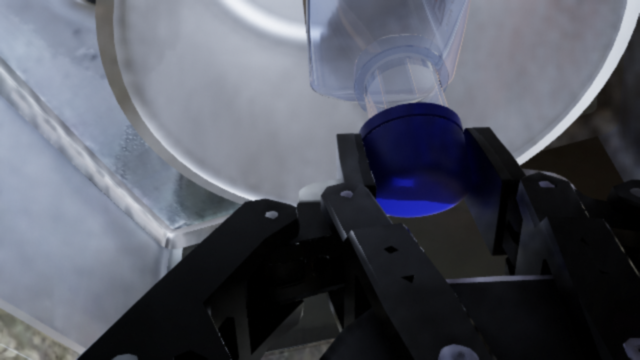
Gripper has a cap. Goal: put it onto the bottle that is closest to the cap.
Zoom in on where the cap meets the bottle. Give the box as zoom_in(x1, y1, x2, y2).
zoom_in(330, 20, 550, 240)
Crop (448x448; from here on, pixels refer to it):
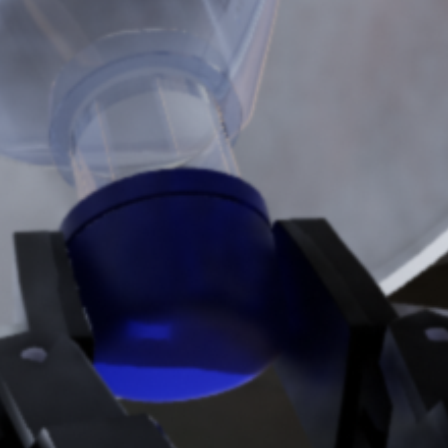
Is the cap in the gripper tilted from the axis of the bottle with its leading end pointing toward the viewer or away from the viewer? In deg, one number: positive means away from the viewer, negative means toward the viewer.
-9
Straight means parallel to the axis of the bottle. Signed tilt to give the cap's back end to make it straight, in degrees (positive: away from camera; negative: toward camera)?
-9°
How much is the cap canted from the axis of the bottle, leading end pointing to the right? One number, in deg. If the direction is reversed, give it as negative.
4
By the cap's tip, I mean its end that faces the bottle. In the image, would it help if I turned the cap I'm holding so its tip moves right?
No
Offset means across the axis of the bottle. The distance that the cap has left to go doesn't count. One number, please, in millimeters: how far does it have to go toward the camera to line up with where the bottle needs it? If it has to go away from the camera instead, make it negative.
-3 mm
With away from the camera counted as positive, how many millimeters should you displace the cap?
3 mm
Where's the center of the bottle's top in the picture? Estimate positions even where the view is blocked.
(168, 218)
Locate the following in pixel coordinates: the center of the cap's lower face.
(161, 232)
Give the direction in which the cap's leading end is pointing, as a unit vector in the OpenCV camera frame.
[-0.06, -0.86, 0.50]
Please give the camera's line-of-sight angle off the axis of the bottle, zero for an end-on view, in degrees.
47
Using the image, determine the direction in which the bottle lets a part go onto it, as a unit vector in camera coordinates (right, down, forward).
[-0.08, -0.76, 0.64]
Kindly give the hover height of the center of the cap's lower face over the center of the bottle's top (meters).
0.005
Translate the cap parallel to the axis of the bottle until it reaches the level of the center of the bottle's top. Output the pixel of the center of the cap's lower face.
(155, 208)
